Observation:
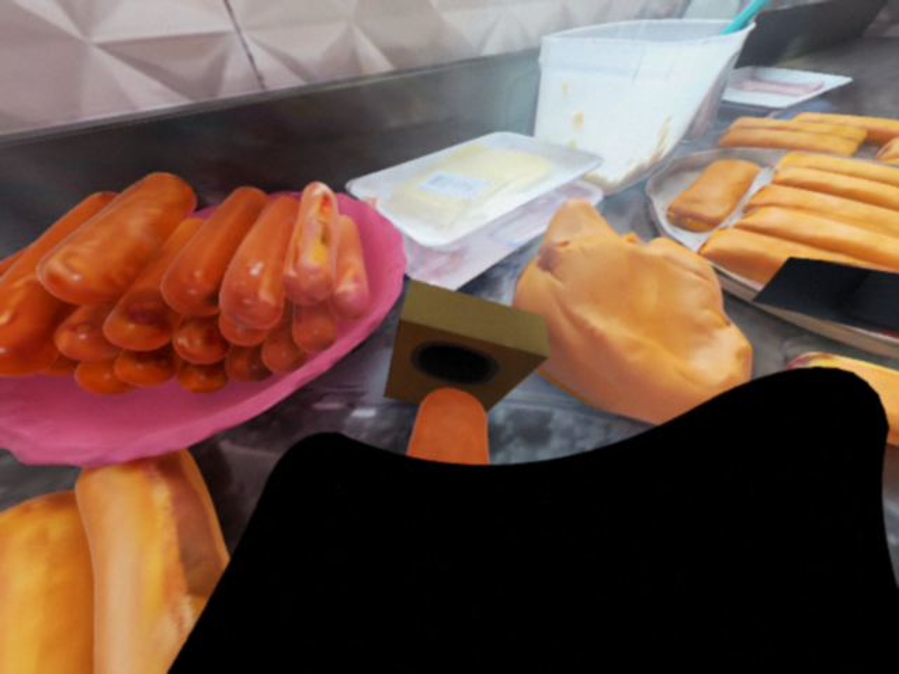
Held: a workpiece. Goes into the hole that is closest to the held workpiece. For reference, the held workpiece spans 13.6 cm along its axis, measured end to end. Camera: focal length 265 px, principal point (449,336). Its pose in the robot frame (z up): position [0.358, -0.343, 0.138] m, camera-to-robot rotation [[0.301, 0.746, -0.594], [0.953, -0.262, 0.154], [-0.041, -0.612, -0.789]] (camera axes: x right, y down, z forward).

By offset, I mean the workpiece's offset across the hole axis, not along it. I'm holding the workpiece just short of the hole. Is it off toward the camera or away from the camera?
It's off away from the camera.

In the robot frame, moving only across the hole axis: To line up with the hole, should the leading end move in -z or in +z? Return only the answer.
+z

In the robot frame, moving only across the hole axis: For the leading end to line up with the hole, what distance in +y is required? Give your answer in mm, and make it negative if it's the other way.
-0.1

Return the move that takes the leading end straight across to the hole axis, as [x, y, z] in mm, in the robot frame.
[-0.1, -0.1, 7.1]

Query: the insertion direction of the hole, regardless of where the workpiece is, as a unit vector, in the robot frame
[-0.92, 0.40, 0.00]

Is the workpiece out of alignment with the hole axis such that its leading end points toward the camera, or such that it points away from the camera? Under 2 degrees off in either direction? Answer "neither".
neither

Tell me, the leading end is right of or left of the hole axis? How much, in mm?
0.7 mm right

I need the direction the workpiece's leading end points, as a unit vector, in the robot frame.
[-0.92, 0.38, -0.01]

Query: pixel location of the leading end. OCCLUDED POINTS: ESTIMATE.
(453,391)

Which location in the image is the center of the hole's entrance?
(454,365)

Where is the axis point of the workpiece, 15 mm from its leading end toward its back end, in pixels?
(449,430)

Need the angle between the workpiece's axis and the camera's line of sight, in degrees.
63

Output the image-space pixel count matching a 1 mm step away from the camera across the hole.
1.4

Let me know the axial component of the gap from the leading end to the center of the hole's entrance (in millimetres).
7.6

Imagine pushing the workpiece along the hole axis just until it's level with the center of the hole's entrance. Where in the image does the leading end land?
(454,374)
